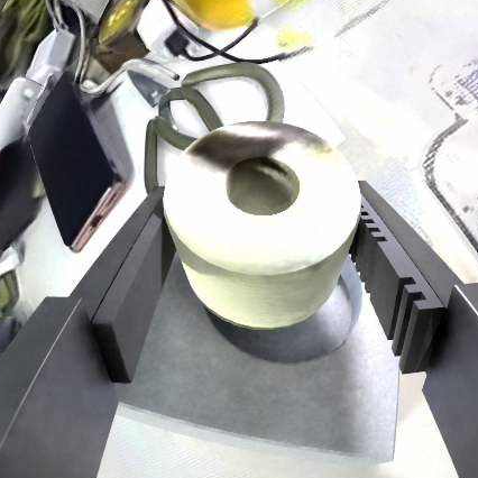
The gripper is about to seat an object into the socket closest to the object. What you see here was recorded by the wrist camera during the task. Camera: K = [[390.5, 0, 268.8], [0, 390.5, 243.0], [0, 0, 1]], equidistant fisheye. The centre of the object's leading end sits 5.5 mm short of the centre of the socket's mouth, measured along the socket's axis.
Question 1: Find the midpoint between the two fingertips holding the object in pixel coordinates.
(261, 206)

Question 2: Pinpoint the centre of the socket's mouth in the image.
(283, 283)

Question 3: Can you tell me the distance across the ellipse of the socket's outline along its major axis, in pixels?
165

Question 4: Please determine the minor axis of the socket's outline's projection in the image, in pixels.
143

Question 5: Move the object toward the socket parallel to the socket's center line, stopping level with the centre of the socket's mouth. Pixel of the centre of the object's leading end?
(261, 267)

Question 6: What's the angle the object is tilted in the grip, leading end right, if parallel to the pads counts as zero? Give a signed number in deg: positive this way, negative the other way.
0

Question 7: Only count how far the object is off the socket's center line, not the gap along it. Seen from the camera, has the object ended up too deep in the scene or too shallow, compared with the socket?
Too deep

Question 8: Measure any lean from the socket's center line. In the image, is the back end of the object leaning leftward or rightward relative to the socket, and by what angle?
Leftward, 5°

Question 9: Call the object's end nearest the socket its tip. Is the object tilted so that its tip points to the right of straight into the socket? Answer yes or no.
yes

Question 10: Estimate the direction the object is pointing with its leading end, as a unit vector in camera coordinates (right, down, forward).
[-0.01, 0.53, 0.85]

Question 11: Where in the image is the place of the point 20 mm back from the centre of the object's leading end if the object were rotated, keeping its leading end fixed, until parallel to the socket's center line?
(271, 208)

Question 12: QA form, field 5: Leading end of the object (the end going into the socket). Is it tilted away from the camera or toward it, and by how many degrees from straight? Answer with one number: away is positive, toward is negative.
5°

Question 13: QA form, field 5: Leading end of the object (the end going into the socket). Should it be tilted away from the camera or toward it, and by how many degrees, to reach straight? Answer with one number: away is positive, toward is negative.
-5°

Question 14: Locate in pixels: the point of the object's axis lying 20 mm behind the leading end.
(262, 212)

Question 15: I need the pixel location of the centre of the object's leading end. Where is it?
(263, 256)

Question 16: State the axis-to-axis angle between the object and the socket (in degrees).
7
